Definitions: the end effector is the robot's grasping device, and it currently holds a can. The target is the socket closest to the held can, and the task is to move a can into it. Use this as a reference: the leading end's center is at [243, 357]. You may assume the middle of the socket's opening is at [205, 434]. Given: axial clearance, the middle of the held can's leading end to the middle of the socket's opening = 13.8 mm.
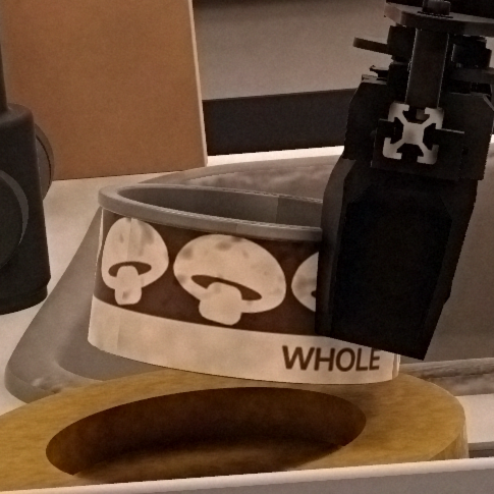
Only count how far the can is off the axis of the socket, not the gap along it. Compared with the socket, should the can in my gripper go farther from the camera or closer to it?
It should go closer to the camera.
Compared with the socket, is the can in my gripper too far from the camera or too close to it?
It's too far from the camera.
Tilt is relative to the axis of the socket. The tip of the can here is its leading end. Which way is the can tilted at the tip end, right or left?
Left
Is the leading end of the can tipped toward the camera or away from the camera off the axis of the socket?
toward
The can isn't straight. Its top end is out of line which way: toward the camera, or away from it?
away
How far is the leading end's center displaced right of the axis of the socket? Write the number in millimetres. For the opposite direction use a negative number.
9.0
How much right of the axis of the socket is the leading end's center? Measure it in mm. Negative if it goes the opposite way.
9.0
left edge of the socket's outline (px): [45, 451]
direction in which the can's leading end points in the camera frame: [-0.11, 0.99, 0.04]
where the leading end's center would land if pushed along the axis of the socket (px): [249, 422]
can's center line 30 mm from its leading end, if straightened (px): [228, 214]
